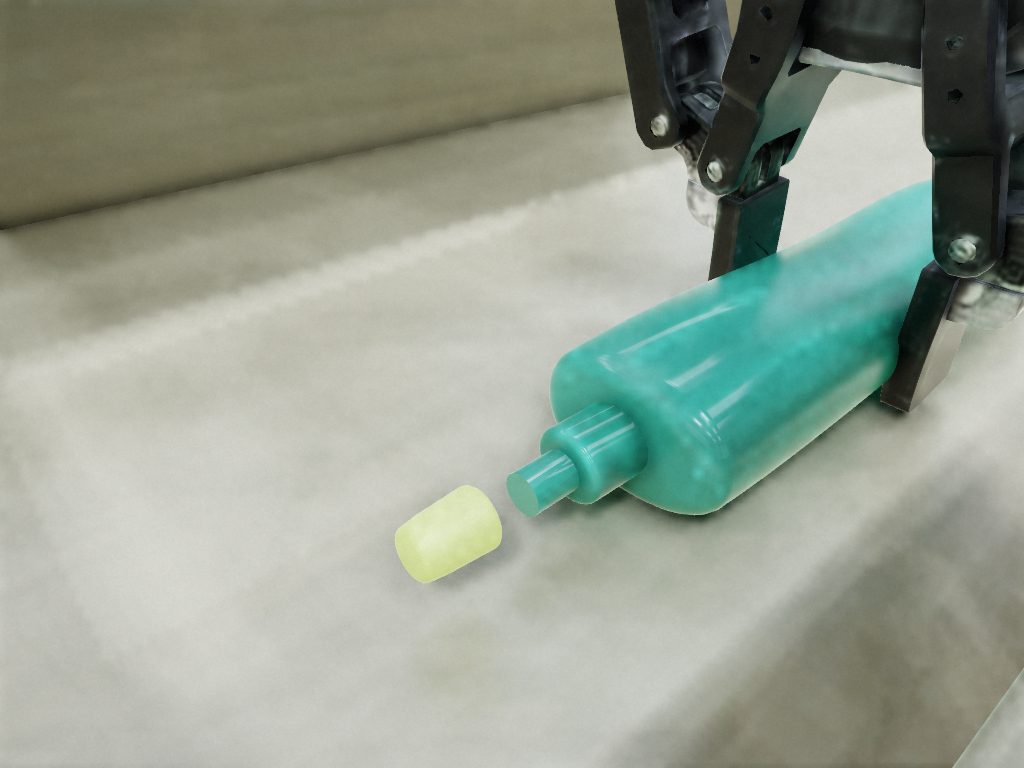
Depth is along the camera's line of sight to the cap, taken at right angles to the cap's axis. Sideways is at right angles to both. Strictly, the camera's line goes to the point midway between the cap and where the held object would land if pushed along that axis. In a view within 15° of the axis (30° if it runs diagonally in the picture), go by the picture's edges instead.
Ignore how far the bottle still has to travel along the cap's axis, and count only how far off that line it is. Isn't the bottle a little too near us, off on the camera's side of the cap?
No

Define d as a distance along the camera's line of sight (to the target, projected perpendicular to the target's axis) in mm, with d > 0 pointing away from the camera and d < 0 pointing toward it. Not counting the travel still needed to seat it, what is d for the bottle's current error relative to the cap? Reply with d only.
1.6
